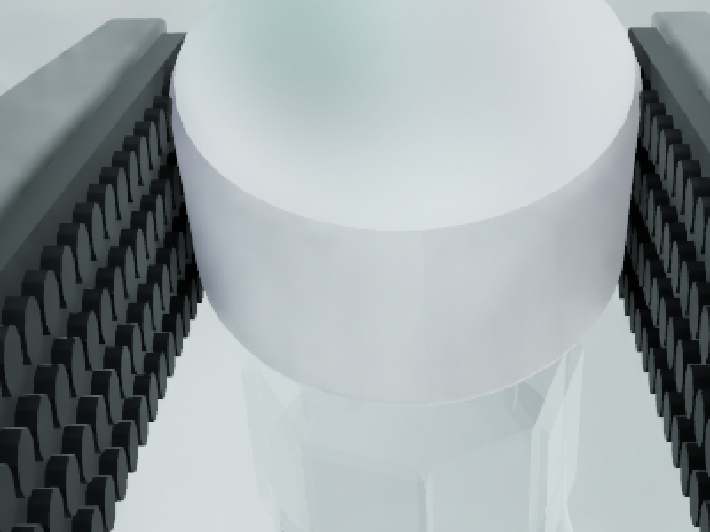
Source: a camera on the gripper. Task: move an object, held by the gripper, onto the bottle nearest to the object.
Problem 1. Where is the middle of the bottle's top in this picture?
[411, 359]

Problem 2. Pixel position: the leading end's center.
[410, 255]

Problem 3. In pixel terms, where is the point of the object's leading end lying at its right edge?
[618, 248]

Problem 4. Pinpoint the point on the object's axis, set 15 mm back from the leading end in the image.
[406, 105]

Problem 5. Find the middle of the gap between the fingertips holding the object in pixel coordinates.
[410, 158]

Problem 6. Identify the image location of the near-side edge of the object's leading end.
[415, 416]

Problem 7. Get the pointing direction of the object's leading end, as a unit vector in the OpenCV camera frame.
[0.01, 0.59, 0.81]

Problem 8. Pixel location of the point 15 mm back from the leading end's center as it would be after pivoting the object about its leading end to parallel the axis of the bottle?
[405, 90]

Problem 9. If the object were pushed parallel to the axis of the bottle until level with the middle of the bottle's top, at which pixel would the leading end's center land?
[413, 337]

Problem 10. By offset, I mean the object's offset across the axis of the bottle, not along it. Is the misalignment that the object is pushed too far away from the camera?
Yes

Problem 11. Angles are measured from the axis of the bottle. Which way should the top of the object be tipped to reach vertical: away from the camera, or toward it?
away

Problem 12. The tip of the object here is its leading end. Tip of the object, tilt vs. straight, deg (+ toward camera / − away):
-7°

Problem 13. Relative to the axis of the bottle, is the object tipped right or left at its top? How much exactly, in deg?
0°

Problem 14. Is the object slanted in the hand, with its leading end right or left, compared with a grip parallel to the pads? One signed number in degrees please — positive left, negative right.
0
